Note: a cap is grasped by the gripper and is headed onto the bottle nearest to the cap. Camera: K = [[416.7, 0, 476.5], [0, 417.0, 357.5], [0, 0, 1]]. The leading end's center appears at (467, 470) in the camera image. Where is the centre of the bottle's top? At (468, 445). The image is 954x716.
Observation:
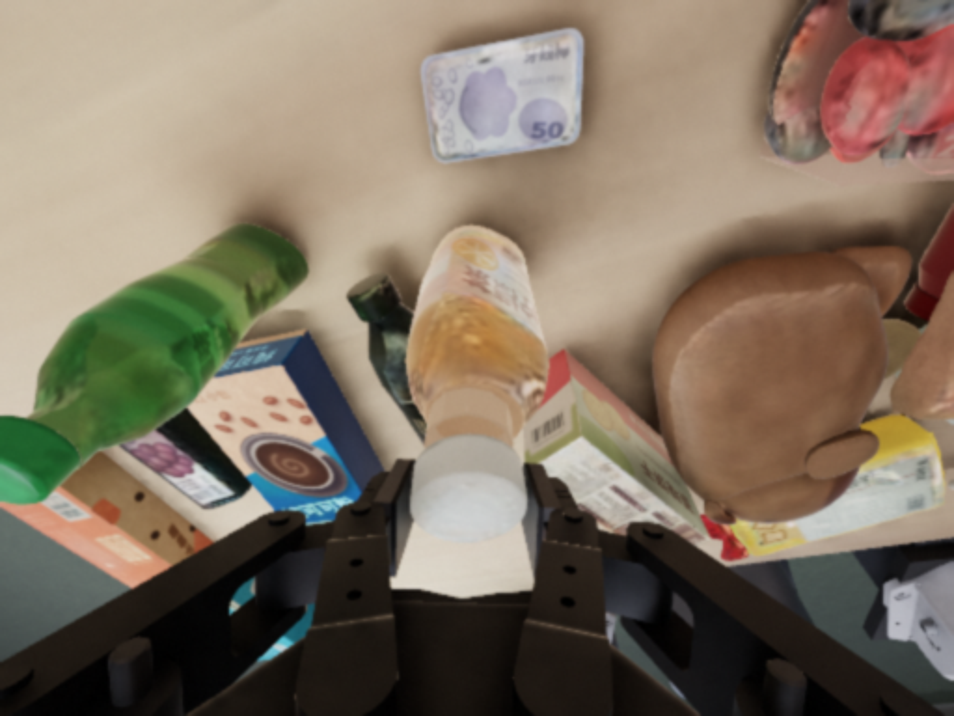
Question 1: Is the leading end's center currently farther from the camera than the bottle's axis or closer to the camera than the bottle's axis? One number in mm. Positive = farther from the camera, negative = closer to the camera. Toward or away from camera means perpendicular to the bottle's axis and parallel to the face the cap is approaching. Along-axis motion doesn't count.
4
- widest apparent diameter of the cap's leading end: 108 px
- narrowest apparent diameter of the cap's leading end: 71 px
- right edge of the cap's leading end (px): (521, 470)
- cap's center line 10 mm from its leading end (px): (468, 494)
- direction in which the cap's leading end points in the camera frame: [-0.04, -0.59, 0.81]
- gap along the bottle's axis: 9 mm
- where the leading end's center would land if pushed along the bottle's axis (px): (469, 452)
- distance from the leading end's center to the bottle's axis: 4 mm
